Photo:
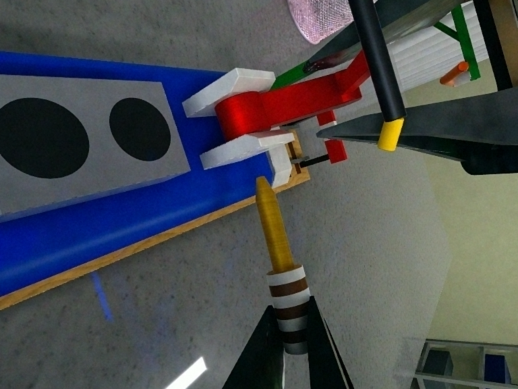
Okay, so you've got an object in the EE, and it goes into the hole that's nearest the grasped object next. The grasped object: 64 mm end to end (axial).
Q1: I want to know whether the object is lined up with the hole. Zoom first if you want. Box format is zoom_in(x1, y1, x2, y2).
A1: zoom_in(180, 110, 330, 260)
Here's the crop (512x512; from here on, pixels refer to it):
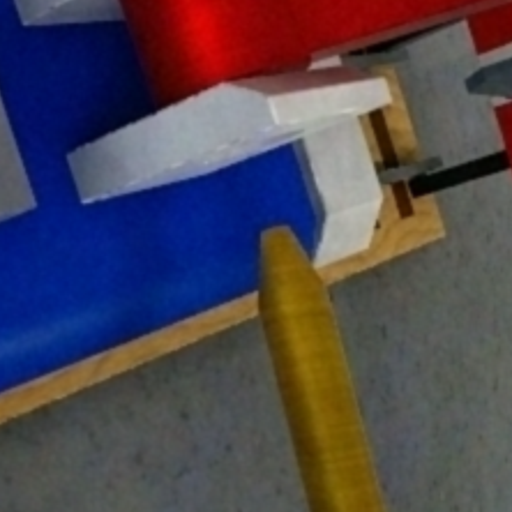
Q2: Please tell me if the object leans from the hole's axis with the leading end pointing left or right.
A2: Right
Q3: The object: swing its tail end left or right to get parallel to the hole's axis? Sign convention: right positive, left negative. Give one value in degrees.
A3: +2
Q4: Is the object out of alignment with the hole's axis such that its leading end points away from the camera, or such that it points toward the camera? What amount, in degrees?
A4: Away, 11°
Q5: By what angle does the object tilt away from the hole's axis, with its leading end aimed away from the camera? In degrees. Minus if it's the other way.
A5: +11
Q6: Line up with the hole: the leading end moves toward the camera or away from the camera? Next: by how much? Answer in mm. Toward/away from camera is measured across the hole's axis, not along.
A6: Hard to tell from this view: somewhere between 16 mm toward and 1 mm away. A closer look or another angle would help.
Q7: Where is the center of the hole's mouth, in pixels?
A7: (254, 145)
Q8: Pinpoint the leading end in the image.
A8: (274, 229)
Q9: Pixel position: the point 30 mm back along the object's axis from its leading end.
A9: (342, 493)
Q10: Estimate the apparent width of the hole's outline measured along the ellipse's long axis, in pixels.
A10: 91 px
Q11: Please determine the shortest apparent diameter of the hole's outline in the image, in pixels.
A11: 6 px
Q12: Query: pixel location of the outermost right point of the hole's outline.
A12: (299, 131)
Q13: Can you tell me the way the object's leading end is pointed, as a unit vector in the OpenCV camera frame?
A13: [-0.25, -0.96, 0.12]
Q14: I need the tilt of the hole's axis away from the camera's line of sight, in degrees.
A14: 87°
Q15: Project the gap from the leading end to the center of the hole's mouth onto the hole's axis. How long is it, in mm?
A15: 9 mm
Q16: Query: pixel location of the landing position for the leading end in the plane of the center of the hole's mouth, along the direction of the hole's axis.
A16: (249, 147)
